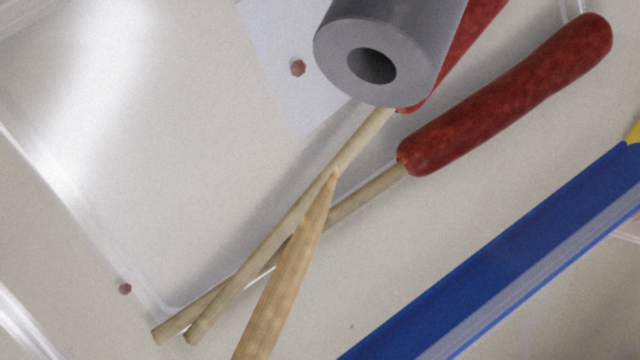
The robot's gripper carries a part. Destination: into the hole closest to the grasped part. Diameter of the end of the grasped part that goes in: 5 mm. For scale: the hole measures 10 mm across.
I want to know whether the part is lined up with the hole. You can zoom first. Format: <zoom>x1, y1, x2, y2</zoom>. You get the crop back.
<zoom>190, 10, 520, 340</zoom>
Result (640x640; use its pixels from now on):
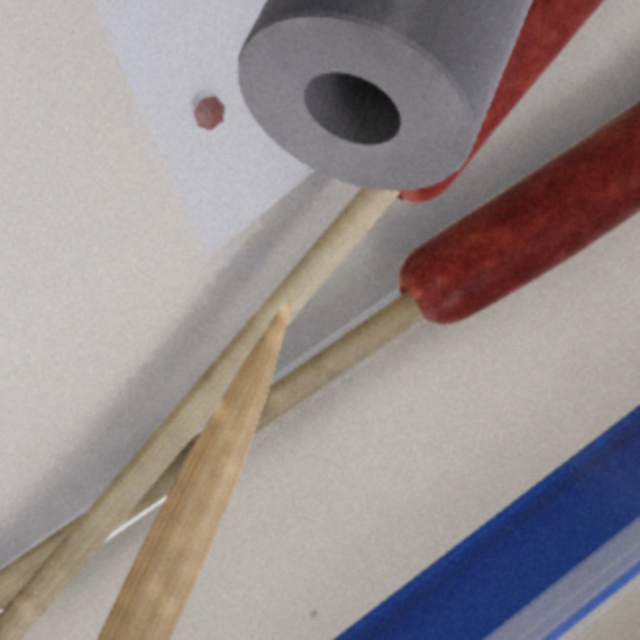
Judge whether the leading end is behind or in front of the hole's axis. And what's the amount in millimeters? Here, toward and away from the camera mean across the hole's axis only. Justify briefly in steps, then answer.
Leading end at [290, 299], hole at [351, 109]
Gap along the axis ≈ 24.7 mm
Pushed straight in, it lands at [385, 91]
Its miss has a component of 30.2 px toward the viewer
Scale that way ≈ 6.52 px/mm
Offset = 30.2 / 6.52 = 4.6 mm
Answer: 4.6 mm in front
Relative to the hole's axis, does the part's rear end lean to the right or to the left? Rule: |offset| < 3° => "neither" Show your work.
Leading end at [290, 299]
30 mm back along its center line: [146, 612]
If it were straight, that would be at [146, 612]
The difference has a component of 0.6 px to the left
At about 13.16 px/mm, that's 0.6 / 13.16 = 0.0 mm
Its rear end leans asin(0.0 / 30) = 0° that way
Answer: neither
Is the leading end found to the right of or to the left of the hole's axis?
right
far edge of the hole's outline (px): [339, 137]
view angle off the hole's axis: 53°
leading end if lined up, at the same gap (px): [256, 311]
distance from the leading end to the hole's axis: 5.1 mm
